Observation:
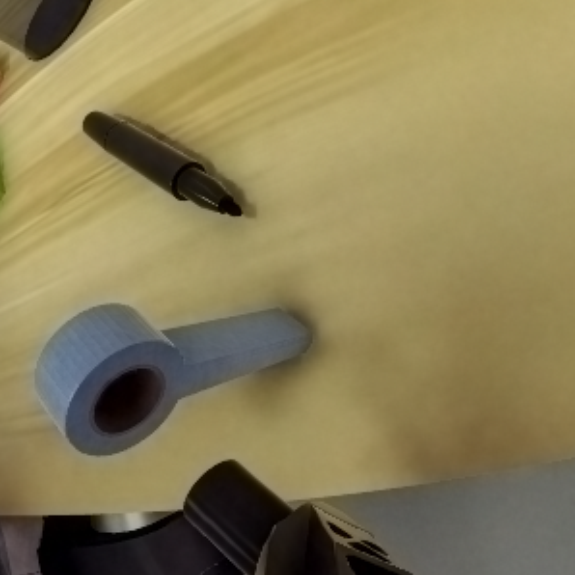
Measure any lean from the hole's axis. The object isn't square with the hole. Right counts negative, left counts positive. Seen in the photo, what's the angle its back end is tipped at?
-3°

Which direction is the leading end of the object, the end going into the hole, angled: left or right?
left

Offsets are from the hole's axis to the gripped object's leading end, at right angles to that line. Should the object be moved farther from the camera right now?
No
